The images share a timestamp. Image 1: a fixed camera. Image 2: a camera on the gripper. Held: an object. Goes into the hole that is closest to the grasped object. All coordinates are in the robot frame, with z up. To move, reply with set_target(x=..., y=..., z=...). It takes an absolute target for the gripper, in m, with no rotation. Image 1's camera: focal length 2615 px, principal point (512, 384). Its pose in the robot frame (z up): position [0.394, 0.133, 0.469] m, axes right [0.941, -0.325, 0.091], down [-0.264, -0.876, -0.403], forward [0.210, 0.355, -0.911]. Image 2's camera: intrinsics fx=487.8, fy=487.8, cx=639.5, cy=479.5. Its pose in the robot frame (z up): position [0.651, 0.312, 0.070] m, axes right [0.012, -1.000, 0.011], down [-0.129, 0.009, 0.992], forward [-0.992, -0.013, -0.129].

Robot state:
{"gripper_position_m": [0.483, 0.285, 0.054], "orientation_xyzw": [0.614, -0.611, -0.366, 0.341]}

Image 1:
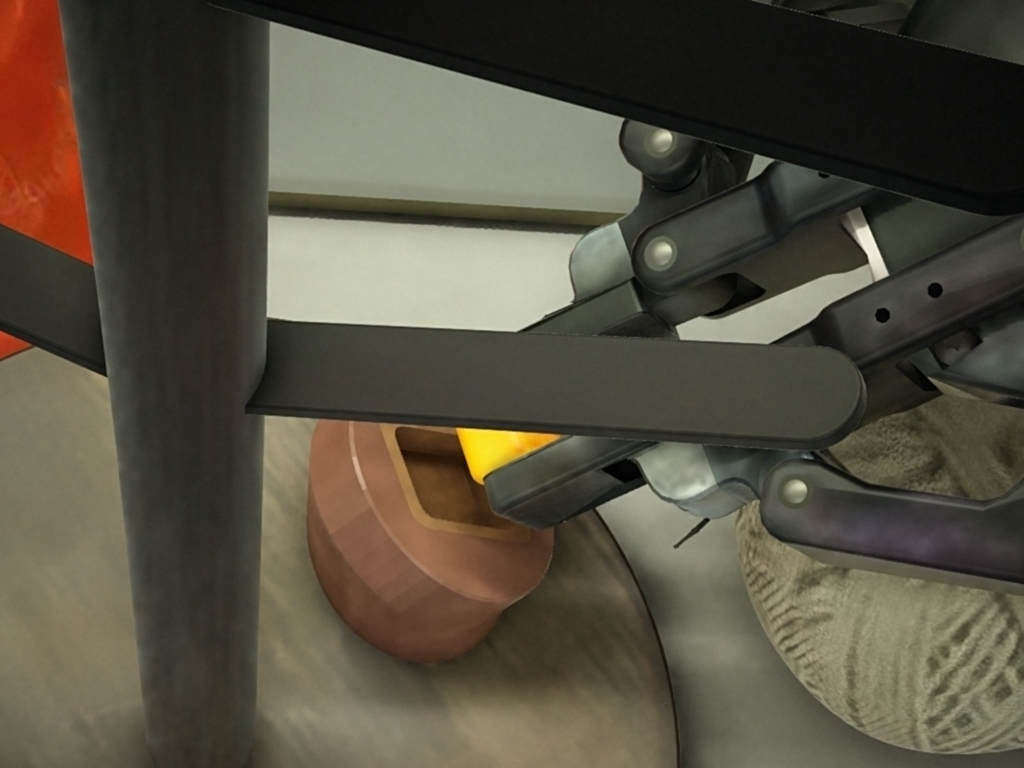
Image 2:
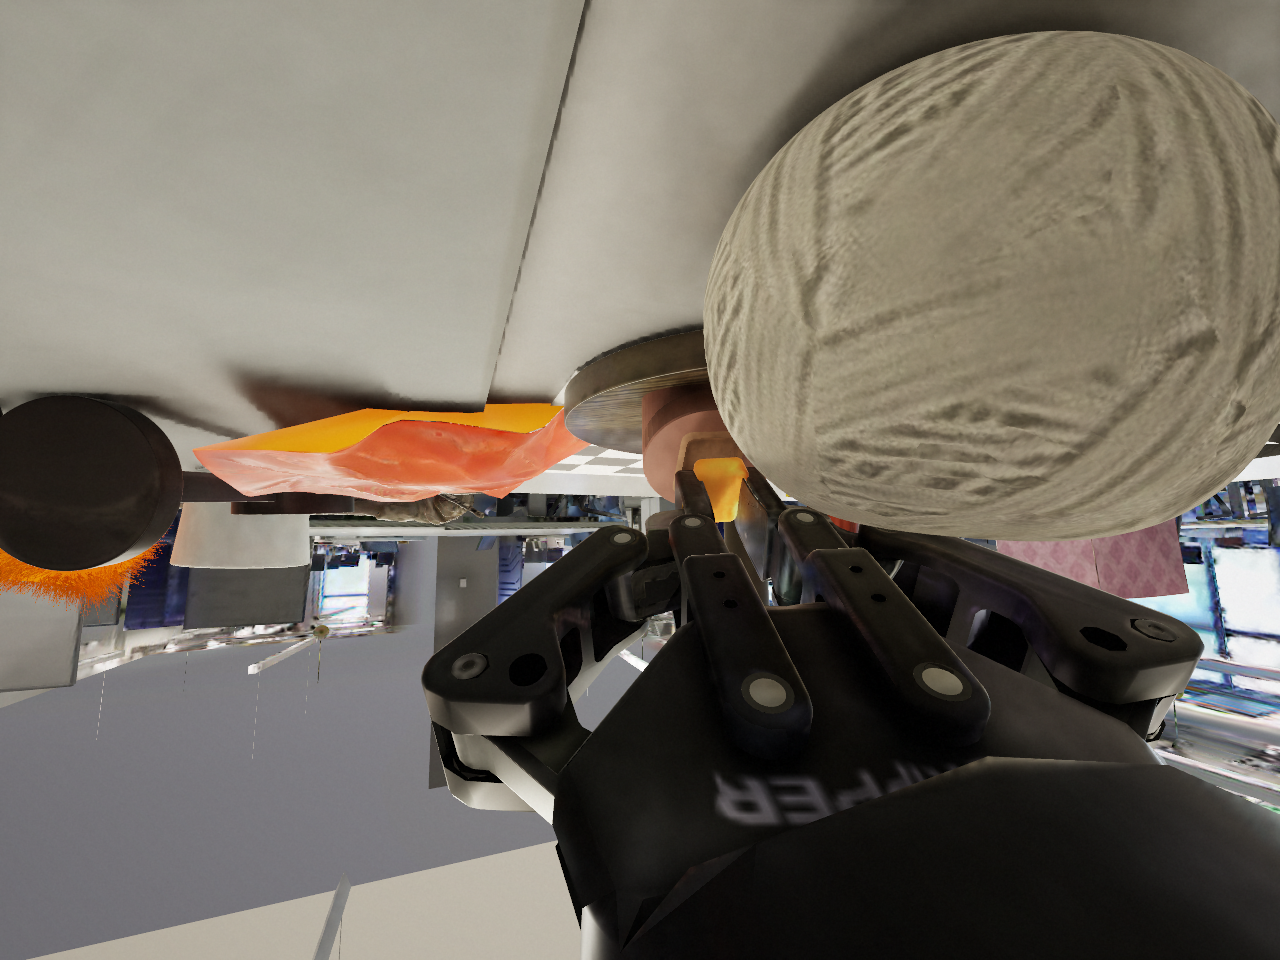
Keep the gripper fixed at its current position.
set_target(x=0.483, y=0.285, z=0.054)
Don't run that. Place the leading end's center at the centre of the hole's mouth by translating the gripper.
set_target(x=0.477, y=0.286, z=0.047)
